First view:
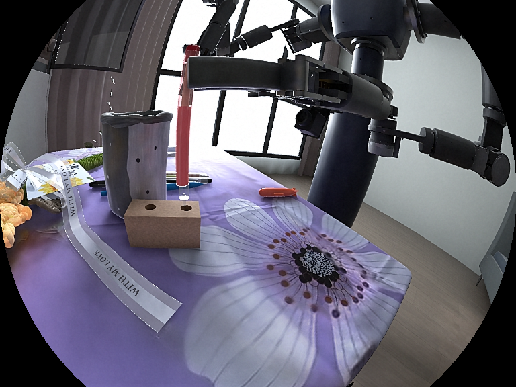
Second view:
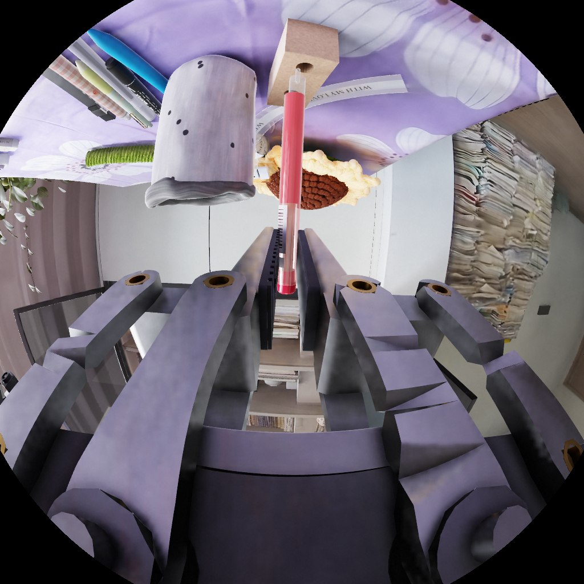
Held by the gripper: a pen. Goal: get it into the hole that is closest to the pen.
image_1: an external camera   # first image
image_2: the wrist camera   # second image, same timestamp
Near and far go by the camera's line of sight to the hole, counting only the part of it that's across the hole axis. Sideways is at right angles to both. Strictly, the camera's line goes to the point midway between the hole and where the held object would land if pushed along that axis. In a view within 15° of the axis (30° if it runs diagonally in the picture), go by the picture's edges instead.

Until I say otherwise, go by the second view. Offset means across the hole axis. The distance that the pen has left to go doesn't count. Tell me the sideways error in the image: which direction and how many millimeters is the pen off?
Left, 3.5 mm

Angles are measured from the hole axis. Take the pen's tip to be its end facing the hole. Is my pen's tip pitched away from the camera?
No.

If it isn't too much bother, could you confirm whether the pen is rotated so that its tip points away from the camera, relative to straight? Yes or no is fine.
No
